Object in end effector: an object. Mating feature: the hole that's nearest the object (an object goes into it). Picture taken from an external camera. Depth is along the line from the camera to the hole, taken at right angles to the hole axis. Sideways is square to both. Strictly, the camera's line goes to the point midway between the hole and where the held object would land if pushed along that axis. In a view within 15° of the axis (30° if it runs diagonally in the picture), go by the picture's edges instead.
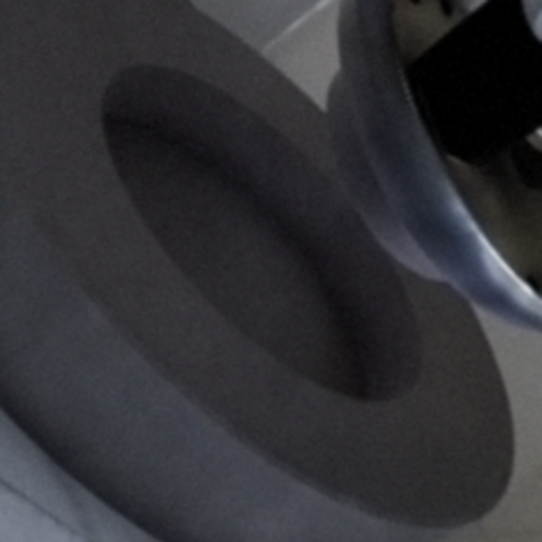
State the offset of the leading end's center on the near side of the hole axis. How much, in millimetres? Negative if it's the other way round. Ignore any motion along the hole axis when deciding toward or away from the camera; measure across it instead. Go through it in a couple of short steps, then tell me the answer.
Leading end at (402, 172), hole at (273, 232)
Gap along the axis ≈ 27.5 mm
Pushed straight in, it lands at (282, 266)
Its miss has a component of 16.7 px to the near side
Scale that way ≈ 2.38 px/mm
Offset = 16.7 / 2.38 = 7.0 mm
=> 7.0
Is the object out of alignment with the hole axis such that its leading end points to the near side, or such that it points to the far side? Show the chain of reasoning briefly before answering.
If it were straight, the object would be seen about 71° from end-on
It's seen about 62° from end-on
Its rear end leans 71 - 62 = 9° to the near side, so its leading end points to the far side
=> Far side
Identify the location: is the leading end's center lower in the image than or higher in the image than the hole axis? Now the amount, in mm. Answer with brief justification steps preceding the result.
Leading end at (402, 172), hole at (273, 232)
Gap along the axis ≈ 27.5 mm
Pushed straight in, it lands at (282, 266)
Its miss has a component of 32.2 px toward the bottom of the picture
Scale that way ≈ 5.93 px/mm
Offset = 32.2 / 5.93 = 5.4 mm
=> 5.4 mm lower
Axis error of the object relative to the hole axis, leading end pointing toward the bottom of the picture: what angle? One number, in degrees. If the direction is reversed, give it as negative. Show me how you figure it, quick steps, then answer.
Leading end at (402, 172)
10 mm back along its center line: (451, 150)
If it were straight, that would be at (446, 137)
The difference has a component of 13.3 px toward the bottom of the picture
At about 6.08 px/mm, that's 13.3 / 6.08 = 2.2 mm
Its rear end leans asin(2.2 / 10) = 13° that way, so its leading end points toward the top of the picture
=> -13
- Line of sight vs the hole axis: 67°
